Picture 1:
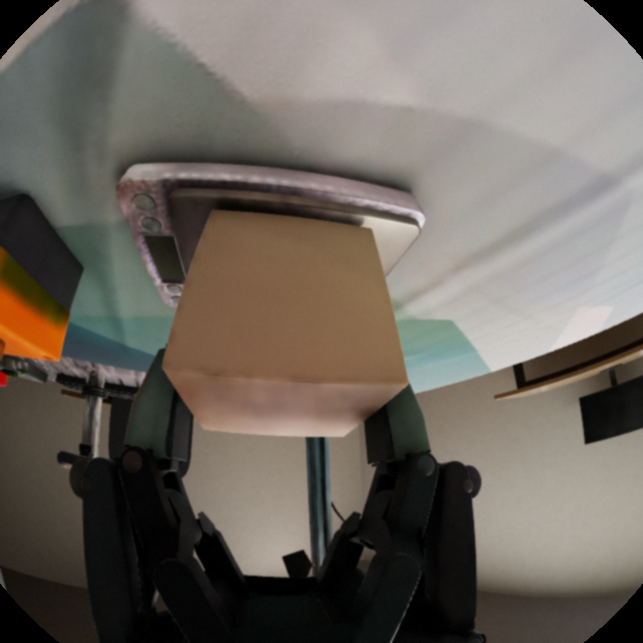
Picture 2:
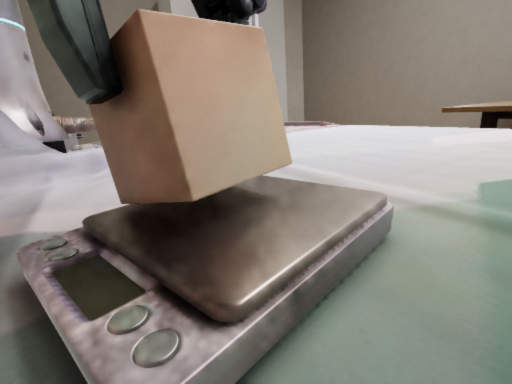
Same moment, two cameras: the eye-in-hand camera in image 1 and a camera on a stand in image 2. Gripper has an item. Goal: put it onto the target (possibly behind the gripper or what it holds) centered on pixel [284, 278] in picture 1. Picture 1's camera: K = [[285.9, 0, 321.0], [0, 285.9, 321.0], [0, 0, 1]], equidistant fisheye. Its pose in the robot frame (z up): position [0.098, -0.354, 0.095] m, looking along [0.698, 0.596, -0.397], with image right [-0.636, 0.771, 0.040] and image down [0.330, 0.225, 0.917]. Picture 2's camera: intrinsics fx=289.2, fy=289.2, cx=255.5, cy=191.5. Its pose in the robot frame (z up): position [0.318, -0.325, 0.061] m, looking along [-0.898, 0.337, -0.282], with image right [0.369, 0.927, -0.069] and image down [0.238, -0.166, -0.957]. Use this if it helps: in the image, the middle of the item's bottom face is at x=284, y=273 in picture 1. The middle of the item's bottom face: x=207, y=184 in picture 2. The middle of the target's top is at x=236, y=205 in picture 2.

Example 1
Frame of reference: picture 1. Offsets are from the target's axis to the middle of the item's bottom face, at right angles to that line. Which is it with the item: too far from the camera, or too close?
Too close to the camera, 17 mm.

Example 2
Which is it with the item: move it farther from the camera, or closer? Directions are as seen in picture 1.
Move it farther from the camera, 17 mm.

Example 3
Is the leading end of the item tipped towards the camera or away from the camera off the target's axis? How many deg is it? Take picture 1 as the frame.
11° away

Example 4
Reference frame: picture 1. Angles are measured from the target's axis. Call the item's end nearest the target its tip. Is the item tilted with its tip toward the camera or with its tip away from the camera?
It's tilted 11° with its tip away from the camera.
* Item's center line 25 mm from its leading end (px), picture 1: x=282, y=322
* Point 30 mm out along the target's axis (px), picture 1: x=283, y=336
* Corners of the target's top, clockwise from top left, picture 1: x=162, y=194, x=427, y=227, x=348, y=324, x=197, y=315
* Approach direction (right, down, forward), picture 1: [-0.04, -0.92, 0.40]
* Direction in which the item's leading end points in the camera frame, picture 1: [-0.05, -0.83, 0.56]
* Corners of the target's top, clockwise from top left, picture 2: x=75, y=218, x=239, y=171, x=392, y=192, x=226, y=314
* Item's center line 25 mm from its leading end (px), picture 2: x=193, y=131
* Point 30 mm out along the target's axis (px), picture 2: x=229, y=137
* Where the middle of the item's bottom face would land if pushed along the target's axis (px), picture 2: x=208, y=200
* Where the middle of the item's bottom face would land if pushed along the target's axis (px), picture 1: x=284, y=258

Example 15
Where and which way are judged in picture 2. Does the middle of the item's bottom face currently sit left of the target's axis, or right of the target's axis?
Left

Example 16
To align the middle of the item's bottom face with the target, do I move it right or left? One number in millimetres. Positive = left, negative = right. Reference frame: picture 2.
-12
